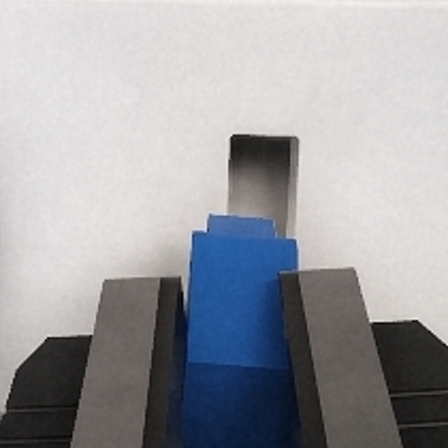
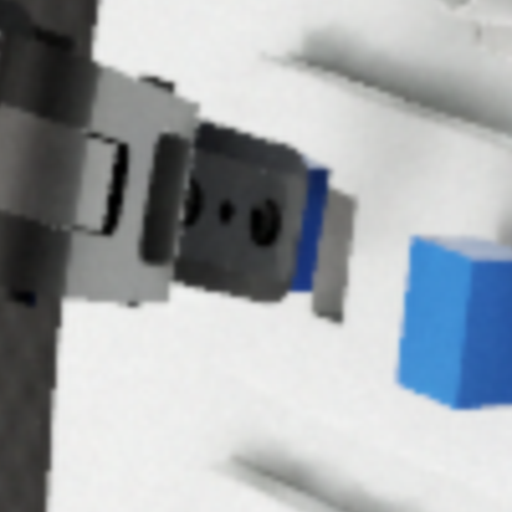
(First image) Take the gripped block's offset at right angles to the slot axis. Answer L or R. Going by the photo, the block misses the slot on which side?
L

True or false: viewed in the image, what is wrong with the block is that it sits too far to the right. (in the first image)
False

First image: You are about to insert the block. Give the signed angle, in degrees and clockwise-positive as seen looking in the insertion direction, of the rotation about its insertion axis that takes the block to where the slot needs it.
-4°

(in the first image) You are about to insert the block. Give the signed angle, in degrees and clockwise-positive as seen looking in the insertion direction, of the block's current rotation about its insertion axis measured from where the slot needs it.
+4°

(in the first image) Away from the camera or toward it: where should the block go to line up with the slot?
Toward it

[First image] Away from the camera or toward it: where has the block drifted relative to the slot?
Away from it
